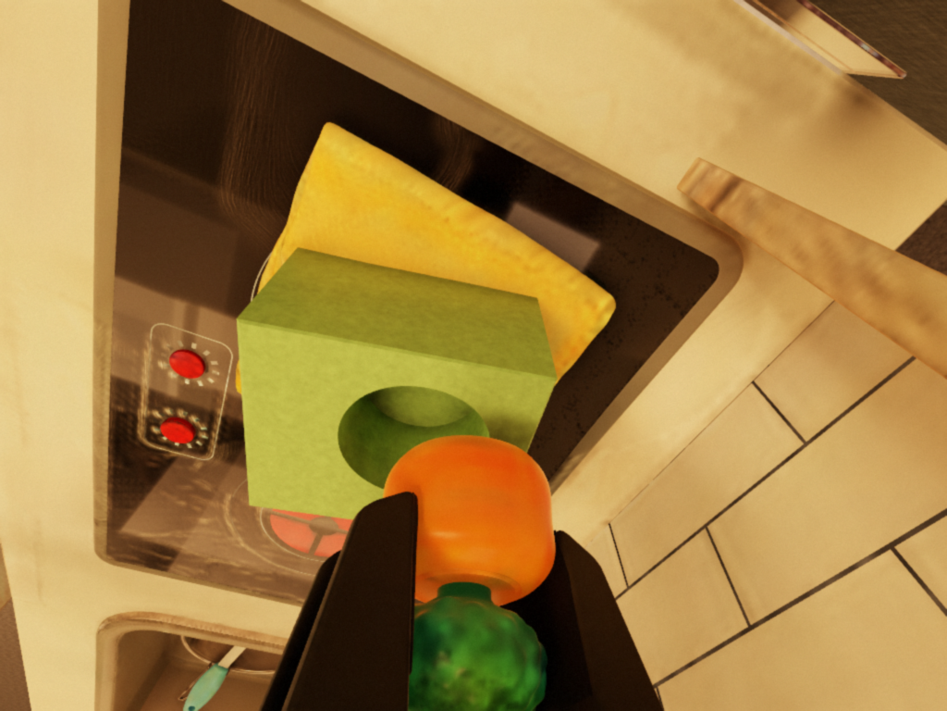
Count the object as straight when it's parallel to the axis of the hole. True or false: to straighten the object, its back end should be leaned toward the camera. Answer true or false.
true

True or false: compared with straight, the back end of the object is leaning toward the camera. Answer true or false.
false

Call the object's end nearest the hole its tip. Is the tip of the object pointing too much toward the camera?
Yes

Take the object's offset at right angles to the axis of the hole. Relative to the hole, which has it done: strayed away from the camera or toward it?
toward

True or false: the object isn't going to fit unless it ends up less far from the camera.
False

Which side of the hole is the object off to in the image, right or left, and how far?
Right, 13.7 mm
